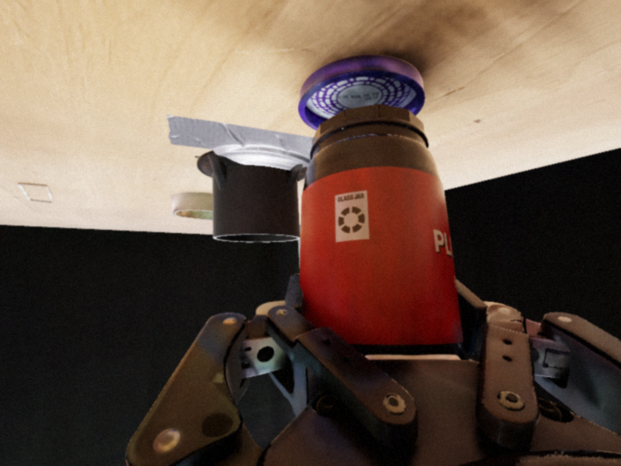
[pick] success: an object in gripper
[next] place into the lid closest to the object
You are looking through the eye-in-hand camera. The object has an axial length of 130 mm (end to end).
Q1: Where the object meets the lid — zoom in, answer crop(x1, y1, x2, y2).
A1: crop(210, 0, 590, 380)
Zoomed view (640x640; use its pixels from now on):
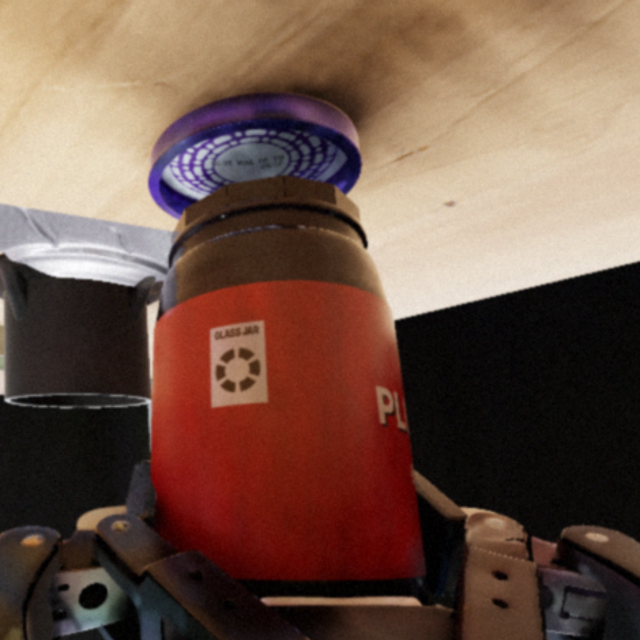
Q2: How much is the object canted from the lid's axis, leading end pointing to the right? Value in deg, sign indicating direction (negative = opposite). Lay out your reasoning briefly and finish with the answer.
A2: Leading end at (262, 233)
50 mm back along its center line: (270, 380)
If it were straight, that would be at (268, 385)
The difference has a component of 2.2 px to the right
At about 3.3 px/mm, that's 2.2 / 3.3 = 0.7 mm
Its rear end leans asin(0.7 / 50) = 1° that way, so its leading end points to the left
Final answer: -1
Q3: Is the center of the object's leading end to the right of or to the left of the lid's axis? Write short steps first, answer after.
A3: Leading end at (262, 233), lid at (251, 185)
Gap along the axis ≈ 14.4 mm
Pushed straight in, it lands at (261, 192)
Its miss has a component of 9.7 px to the right
Scale that way ≈ 3.12 px/mm
Offset = 9.7 / 3.12 = 3.1 mm
Final answer: Right
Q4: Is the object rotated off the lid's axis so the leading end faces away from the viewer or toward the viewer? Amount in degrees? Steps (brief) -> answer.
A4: If it were straight, the object would be seen about 67° from end-on
It's seen about 58° from end-on
Its rear end leans 67 - 58 = 9° toward the viewer, so its leading end points away from the viewer
Final answer: Away, 9°
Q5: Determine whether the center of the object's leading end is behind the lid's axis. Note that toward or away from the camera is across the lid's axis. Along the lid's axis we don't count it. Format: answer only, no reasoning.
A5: Yes
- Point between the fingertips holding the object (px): (261, 481)
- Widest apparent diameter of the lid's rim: 190 px
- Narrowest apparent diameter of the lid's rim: 94 px
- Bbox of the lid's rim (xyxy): [159, 129, 349, 224]
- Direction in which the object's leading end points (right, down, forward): [0.00, -0.96, 0.27]
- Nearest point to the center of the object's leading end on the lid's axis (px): (252, 228)
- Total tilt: 9°
